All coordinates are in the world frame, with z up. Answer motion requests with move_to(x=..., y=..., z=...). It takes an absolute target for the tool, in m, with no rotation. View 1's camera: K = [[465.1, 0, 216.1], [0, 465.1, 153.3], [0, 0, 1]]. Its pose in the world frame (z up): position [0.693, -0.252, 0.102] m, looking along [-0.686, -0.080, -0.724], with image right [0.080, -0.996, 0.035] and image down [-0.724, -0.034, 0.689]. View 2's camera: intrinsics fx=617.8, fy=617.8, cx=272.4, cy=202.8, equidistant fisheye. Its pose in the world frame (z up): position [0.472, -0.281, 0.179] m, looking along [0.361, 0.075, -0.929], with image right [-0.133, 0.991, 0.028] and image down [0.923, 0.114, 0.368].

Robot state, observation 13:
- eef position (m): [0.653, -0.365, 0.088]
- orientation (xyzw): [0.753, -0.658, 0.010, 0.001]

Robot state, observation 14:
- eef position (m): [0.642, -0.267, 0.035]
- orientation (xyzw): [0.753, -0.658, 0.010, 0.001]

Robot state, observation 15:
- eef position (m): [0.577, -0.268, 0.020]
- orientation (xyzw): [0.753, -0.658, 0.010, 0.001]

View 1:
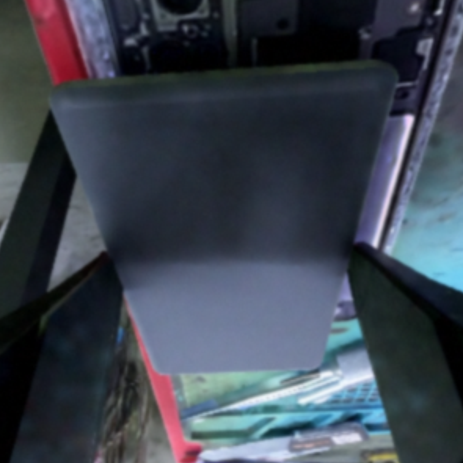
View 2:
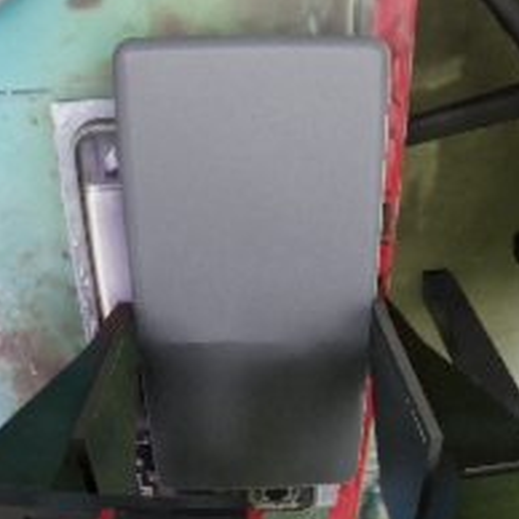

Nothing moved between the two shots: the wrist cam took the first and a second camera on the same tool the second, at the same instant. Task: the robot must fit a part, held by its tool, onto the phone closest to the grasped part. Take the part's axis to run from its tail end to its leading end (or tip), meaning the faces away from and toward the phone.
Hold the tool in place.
move_to(x=0.577, y=-0.268, z=0.020)

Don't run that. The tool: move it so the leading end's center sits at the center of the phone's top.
move_to(x=0.589, y=-0.282, z=0.014)
